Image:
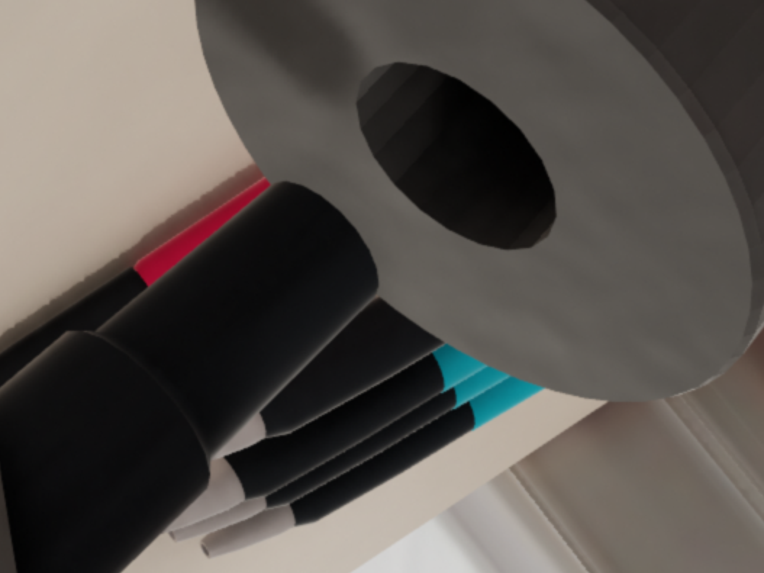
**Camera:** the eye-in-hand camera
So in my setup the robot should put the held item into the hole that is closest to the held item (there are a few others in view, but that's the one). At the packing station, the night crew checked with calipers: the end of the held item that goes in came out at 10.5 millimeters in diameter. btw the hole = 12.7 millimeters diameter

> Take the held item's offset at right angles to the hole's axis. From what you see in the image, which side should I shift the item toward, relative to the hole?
The right
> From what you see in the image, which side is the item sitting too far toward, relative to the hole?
The left
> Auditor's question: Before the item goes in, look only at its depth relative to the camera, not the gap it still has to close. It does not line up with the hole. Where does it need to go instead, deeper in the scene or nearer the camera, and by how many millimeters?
Nearer the camera, 1.8 mm
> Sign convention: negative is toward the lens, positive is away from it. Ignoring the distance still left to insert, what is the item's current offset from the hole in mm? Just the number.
1.8
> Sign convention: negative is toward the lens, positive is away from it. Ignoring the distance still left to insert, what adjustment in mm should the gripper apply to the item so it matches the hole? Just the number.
-1.8
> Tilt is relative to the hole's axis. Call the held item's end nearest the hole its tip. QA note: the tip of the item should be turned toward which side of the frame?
Left
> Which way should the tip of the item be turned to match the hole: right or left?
Left
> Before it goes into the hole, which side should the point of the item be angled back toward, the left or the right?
It should be angled back toward the left.
